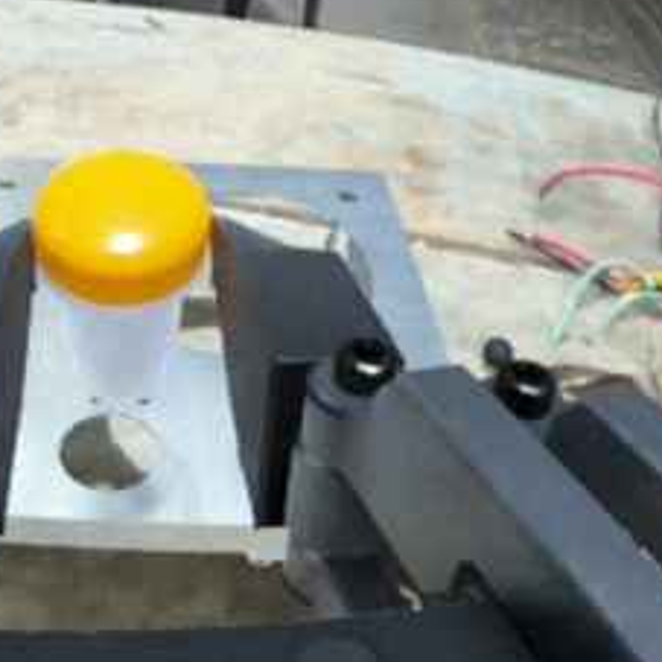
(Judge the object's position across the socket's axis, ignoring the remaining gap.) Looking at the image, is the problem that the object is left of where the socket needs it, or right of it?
It's right of it.
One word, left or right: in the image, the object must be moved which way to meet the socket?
left
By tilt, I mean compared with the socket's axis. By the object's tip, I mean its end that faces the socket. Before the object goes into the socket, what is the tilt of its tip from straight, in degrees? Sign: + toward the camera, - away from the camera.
-9°
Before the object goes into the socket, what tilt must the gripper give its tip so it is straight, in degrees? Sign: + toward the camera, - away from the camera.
+9°
